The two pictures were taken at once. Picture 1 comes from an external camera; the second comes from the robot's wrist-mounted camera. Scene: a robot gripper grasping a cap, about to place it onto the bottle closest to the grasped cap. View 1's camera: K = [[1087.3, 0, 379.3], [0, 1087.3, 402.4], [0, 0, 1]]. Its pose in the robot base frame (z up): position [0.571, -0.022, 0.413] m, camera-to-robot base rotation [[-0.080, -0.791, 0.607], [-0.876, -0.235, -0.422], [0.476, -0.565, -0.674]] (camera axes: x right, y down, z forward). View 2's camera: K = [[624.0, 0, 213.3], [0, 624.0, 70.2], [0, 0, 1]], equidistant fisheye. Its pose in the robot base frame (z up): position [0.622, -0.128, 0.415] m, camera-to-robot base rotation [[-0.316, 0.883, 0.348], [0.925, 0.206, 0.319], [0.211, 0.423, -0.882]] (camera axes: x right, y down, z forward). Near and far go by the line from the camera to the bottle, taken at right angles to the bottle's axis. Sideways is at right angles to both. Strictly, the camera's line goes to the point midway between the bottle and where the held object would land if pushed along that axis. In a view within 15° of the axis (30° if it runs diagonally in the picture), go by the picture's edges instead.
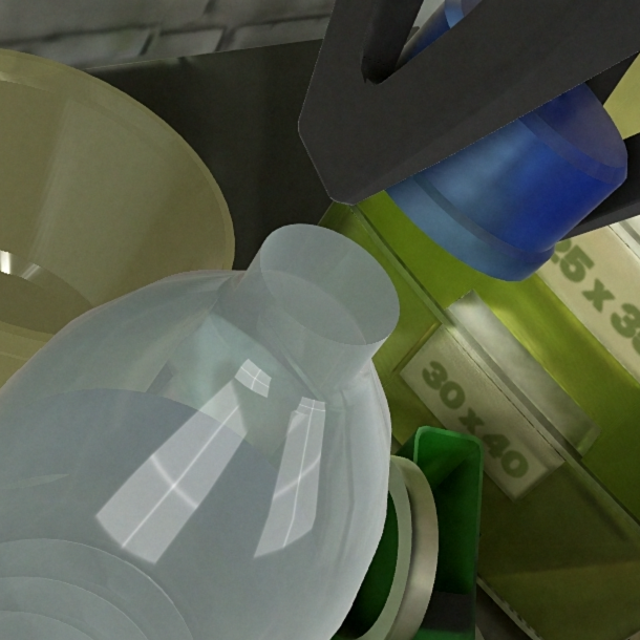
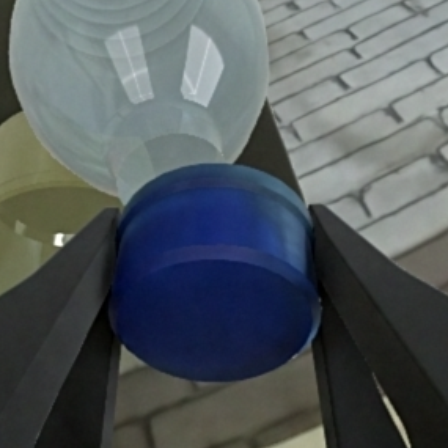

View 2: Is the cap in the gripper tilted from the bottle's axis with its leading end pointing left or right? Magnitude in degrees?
Right, 12.7°

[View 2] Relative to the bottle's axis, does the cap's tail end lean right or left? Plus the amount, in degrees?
Left, 12.7°

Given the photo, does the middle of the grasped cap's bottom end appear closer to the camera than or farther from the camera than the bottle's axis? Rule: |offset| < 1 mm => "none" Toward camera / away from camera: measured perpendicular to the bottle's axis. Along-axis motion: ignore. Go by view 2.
Closer

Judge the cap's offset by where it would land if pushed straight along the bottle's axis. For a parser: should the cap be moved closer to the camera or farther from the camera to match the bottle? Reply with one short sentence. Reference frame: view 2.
It should be moved farther from the camera.
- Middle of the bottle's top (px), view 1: [331, 282]
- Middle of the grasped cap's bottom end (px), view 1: [445, 183]
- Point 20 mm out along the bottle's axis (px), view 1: [389, 199]
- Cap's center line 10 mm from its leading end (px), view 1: [494, 133]
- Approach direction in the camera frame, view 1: [-0.48, 0.57, 0.67]
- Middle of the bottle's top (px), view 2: [173, 182]
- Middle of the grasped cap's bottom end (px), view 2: [215, 242]
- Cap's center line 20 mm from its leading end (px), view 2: [214, 328]
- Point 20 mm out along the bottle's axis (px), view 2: [188, 237]
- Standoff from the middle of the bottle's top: 33.4 mm
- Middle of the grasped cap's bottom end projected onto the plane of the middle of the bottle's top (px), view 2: [183, 145]
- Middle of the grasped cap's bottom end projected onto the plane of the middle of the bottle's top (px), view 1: [338, 328]

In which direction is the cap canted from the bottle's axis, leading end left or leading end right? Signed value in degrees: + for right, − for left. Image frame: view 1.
-7.8

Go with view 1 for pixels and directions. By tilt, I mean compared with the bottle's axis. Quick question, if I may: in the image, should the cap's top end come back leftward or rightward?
It should come back 7.8° leftward.

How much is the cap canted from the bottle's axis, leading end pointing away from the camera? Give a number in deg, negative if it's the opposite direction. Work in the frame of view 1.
-10.1

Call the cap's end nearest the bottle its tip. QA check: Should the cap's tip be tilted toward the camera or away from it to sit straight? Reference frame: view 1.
The tip should be tilted 10.1° away from the camera.
